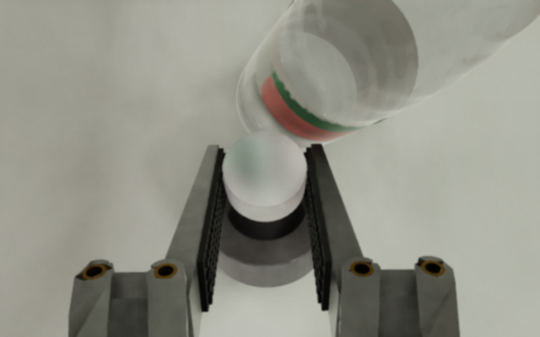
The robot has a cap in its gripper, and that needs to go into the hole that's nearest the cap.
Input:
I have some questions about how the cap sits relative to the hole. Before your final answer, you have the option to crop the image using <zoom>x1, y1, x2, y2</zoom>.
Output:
<zoom>180, 100, 350, 270</zoom>
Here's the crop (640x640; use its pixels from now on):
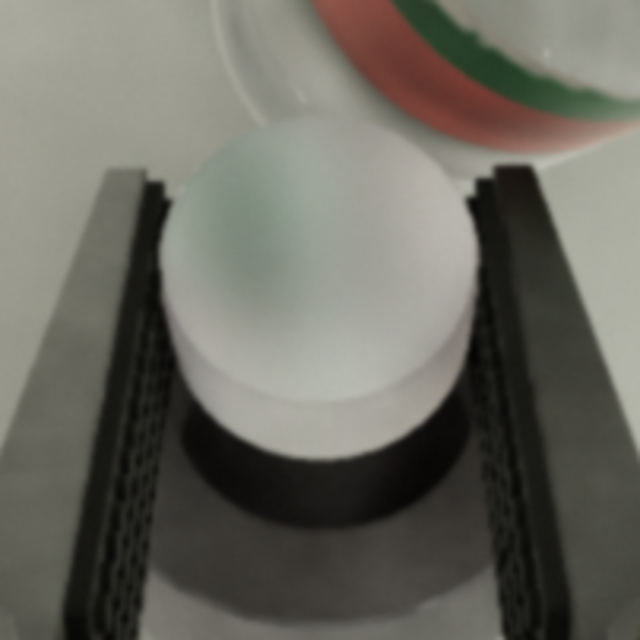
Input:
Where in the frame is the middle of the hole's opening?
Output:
(324, 393)
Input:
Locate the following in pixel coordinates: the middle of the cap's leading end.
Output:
(321, 322)
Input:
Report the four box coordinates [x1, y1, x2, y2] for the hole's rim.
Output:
[172, 270, 475, 529]
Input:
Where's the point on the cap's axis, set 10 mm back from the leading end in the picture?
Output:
(320, 286)
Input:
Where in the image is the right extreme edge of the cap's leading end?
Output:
(467, 316)
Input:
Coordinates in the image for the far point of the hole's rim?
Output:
(319, 270)
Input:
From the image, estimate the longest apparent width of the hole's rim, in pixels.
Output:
303
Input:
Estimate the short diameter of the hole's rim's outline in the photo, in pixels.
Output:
258
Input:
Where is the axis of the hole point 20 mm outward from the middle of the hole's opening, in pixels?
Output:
(320, 297)
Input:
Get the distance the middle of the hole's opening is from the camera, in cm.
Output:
21.7 cm
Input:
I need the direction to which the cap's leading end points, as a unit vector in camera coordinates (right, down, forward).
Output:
[0.00, 0.42, 0.91]
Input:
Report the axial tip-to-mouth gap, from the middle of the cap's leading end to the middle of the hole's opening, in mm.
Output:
17.9
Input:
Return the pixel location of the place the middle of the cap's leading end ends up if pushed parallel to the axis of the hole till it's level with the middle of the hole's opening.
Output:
(324, 407)
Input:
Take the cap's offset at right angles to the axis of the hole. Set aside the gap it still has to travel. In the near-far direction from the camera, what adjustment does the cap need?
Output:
Move it farther from the camera.
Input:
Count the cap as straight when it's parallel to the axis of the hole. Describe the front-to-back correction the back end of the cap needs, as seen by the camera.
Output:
Leaning away from the camera
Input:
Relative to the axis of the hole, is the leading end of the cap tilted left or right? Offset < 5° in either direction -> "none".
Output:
none
